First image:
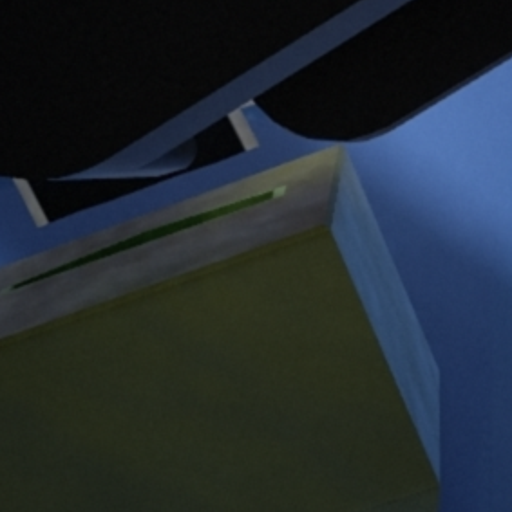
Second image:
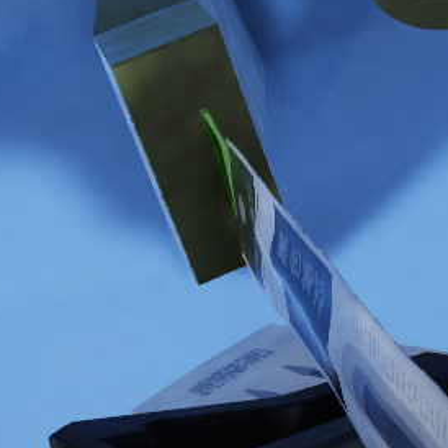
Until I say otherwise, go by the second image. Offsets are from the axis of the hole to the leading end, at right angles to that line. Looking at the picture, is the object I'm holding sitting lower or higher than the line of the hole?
lower
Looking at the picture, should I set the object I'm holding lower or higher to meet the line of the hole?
higher
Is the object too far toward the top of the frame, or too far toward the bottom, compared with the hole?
Too far toward the bottom
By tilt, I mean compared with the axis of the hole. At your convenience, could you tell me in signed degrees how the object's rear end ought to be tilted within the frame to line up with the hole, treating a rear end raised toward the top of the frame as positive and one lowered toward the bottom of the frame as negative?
-3°
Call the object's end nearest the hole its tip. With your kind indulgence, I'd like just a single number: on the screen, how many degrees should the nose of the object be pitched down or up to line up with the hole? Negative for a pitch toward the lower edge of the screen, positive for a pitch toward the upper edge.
+3°
